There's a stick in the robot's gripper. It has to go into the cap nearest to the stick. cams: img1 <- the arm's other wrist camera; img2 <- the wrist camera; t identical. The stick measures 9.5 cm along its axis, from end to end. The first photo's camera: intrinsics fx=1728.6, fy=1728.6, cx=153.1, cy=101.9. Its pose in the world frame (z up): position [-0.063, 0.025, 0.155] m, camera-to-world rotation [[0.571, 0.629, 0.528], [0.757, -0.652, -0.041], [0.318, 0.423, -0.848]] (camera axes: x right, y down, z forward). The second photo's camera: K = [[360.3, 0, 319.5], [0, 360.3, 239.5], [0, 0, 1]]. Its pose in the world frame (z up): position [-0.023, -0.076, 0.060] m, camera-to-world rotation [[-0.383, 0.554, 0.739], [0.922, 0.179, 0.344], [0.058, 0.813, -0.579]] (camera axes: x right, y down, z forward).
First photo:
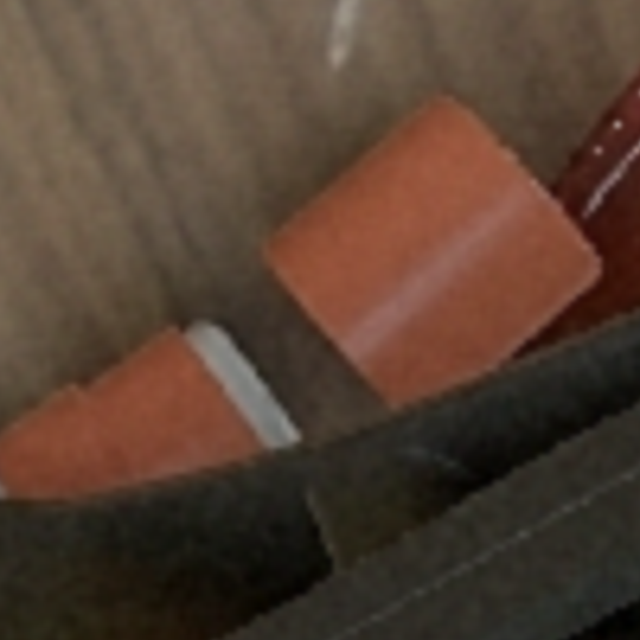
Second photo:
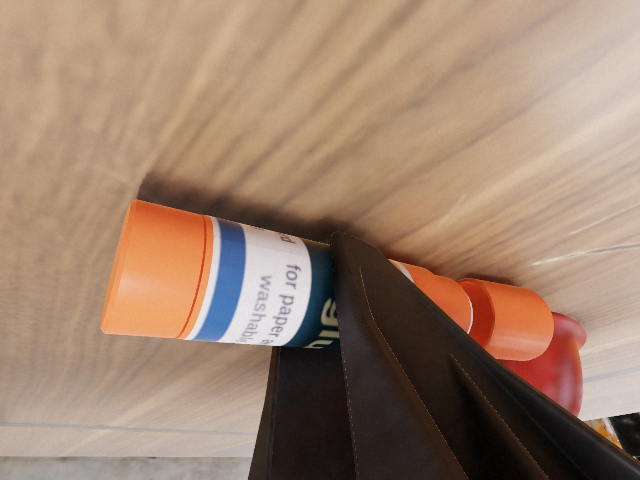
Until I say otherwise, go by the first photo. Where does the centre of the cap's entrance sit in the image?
(339, 338)
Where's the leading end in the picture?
(263, 394)
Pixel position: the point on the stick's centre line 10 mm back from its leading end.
(187, 450)
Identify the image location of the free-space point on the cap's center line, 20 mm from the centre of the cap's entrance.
(200, 458)
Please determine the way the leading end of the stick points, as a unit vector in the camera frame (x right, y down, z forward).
[0.81, -0.57, 0.11]
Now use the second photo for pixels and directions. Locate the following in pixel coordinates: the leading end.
(446, 314)
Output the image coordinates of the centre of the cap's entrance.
(464, 316)
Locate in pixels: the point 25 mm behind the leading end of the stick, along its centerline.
(388, 305)
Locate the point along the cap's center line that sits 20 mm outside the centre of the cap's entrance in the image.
(415, 309)
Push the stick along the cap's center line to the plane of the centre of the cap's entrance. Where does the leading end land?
(470, 317)
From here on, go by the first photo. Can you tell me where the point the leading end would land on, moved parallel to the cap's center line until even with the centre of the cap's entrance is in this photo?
(333, 333)
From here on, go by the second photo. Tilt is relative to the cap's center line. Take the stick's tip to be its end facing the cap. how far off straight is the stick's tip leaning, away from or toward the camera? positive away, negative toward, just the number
+11°
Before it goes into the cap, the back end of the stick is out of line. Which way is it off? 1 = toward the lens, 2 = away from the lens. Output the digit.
1
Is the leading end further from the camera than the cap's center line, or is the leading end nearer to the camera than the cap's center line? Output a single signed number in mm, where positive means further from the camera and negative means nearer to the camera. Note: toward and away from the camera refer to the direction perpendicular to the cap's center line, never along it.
-2.7
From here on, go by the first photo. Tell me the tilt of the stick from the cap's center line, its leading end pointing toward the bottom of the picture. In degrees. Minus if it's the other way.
5
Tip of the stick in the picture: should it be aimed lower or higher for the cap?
higher
